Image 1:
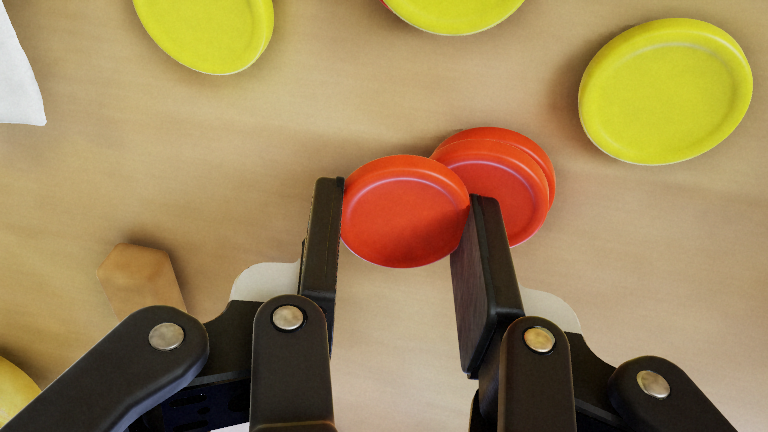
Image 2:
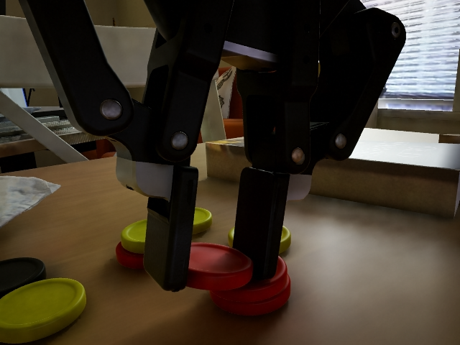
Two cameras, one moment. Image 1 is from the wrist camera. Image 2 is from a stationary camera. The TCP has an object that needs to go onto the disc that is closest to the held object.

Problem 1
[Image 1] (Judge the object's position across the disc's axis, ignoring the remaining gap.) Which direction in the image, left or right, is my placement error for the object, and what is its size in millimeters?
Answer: Left, 17.6 mm
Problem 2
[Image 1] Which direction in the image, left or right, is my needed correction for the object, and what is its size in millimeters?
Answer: Right, 17.6 mm
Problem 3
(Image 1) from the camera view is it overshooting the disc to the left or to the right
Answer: to the left
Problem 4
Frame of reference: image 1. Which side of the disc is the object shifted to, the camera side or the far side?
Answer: The far side, 2.2 mm.
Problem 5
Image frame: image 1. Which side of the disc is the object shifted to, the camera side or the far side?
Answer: The far side, 2.2 mm.
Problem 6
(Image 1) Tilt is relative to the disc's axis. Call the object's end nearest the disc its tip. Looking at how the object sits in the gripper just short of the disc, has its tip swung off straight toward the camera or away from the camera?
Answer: Its tip has swung 3° away from the camera.
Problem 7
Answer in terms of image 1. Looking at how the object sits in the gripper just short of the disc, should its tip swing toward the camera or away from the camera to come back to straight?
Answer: Its tip should swing 3° toward the camera.
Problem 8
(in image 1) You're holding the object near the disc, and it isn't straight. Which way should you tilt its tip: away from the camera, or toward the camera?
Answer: toward
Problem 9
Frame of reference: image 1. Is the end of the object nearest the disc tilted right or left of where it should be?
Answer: left
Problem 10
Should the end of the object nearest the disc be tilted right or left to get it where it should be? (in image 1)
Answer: right
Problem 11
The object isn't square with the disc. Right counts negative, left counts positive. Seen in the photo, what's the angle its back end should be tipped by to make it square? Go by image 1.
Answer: 12°
